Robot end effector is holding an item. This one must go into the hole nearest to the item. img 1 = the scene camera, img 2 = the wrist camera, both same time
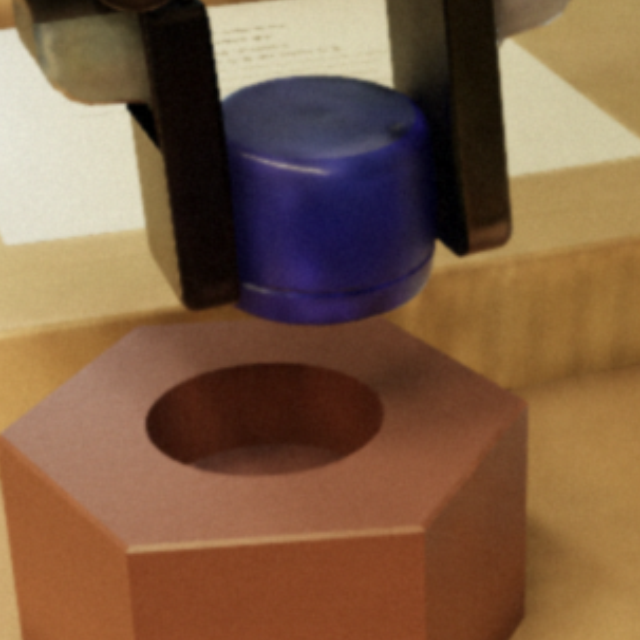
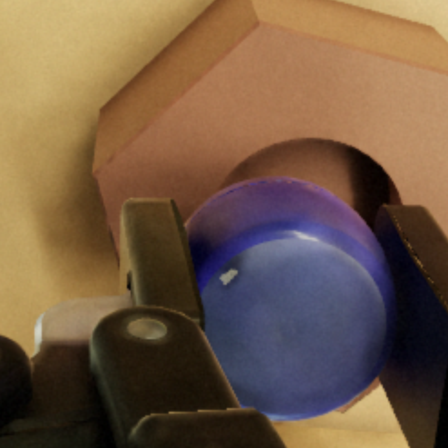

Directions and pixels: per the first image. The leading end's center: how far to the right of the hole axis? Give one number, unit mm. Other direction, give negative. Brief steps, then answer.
Leading end at (318, 270), hole at (265, 416)
Gap along the axis ≈ 21.0 mm
Pushed straight in, it lands at (324, 413)
Its miss has a component of 59.0 px right
Scale that way ≈ 7.49 px/mm
Offset = 59.0 / 7.49 = 7.9 mm
Answer: +7.9
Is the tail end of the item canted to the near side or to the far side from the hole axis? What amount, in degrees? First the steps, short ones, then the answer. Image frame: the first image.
If it were straight, the item would be seen about 66° from end-on
It's seen about 61° from end-on
Its tail end leans 66 - 61 = 5° to the near side, so its leading end points to the far side
Answer: 5° to the near side
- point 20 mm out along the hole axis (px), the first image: (257, 279)
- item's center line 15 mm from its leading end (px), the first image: (316, 164)
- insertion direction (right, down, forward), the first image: [0.01, 0.88, 0.48]
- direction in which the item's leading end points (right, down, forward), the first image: [-0.02, 0.84, 0.55]
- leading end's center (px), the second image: (270, 271)
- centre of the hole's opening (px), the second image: (304, 231)
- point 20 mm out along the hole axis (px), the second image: (320, 284)
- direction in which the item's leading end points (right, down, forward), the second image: [0.08, -0.31, 0.95]
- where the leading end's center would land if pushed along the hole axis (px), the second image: (258, 217)
